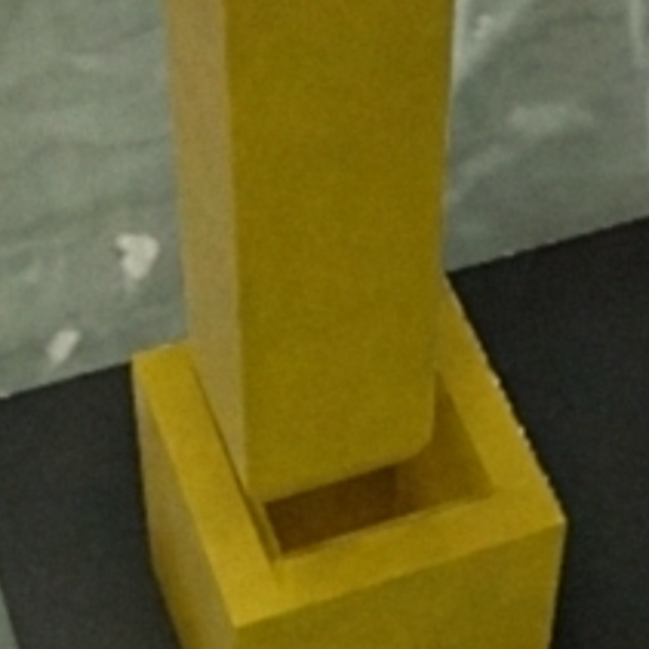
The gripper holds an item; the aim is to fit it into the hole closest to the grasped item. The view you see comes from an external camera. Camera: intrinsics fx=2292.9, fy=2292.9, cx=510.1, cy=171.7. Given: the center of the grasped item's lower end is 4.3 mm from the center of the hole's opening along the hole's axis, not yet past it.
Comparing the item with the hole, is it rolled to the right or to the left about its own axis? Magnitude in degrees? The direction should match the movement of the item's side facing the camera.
0°

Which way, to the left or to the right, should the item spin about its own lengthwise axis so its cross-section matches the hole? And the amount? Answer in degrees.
0°

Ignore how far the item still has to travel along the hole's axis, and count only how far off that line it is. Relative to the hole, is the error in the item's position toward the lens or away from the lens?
Toward the lens

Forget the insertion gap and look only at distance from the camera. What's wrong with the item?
Too close to the camera.

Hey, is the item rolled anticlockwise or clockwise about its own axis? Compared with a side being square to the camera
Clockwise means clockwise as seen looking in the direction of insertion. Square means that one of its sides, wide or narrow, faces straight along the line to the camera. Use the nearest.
anticlockwise

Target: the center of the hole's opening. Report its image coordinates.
[344, 435]

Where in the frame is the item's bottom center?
[309, 418]

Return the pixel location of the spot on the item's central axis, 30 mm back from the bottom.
[306, 144]

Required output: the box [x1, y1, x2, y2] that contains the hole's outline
[203, 322, 488, 558]

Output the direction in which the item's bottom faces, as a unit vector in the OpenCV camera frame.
[-0.06, 0.67, 0.74]

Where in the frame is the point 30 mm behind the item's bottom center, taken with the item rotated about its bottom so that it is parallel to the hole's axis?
[306, 146]

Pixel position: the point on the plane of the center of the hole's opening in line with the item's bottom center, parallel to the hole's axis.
[309, 452]

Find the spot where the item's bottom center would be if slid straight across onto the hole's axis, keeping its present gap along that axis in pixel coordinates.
[344, 401]
